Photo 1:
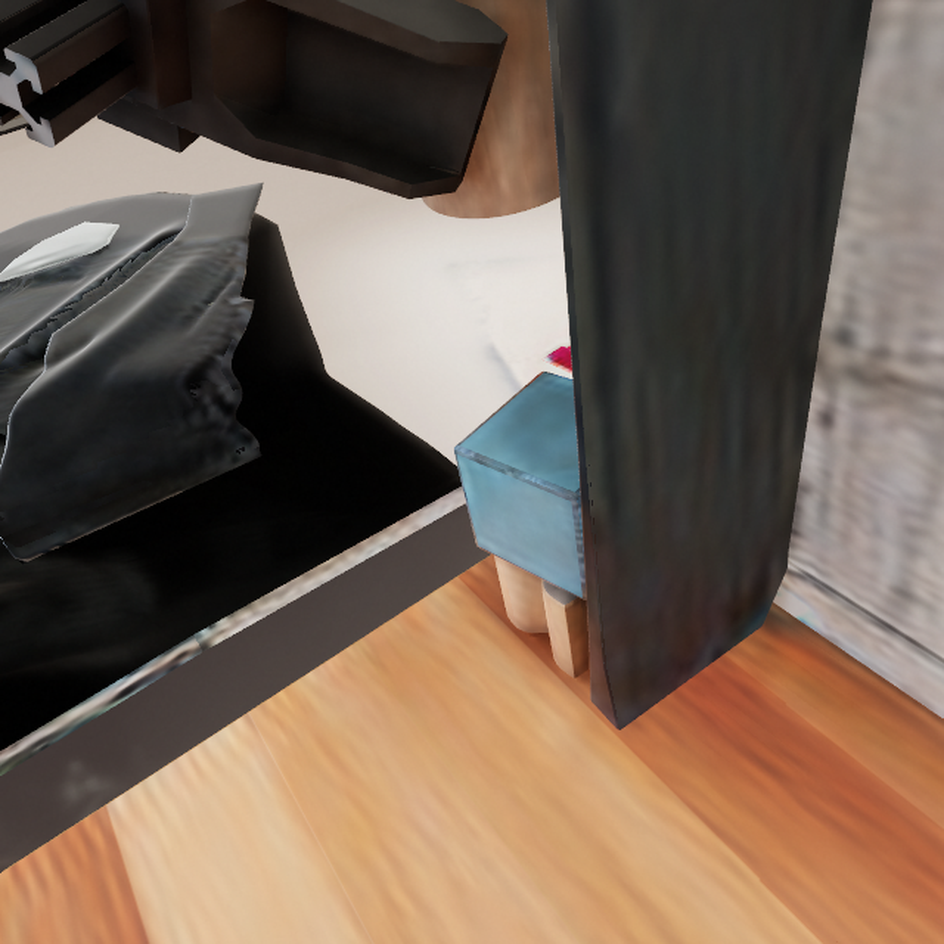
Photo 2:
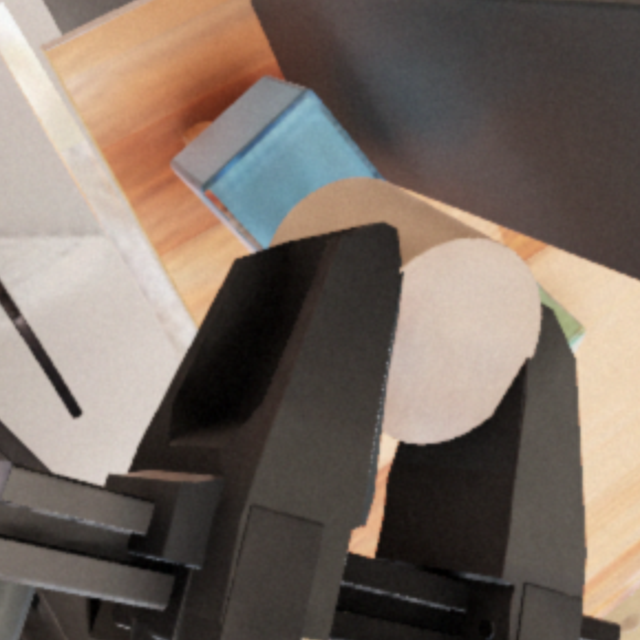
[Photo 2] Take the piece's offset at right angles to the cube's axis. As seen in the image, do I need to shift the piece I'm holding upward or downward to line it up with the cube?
upward
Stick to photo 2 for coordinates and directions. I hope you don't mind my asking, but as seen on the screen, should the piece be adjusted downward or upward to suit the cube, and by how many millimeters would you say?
Upward, 1.2 mm
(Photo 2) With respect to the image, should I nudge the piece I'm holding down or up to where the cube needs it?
up
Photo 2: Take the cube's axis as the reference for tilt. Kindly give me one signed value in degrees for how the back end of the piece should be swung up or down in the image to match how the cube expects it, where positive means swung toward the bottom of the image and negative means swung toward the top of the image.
-4°
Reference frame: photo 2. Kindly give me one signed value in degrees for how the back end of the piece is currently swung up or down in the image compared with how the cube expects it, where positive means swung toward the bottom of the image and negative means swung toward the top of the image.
+4°
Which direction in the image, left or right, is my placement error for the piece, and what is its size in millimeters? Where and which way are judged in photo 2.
Left, 9.4 mm
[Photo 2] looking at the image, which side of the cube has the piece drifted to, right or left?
left
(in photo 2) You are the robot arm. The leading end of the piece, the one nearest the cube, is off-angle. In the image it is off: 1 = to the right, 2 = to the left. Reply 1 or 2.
2
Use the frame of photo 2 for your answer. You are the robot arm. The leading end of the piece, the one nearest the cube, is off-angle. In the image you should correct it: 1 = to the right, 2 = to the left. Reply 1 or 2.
1
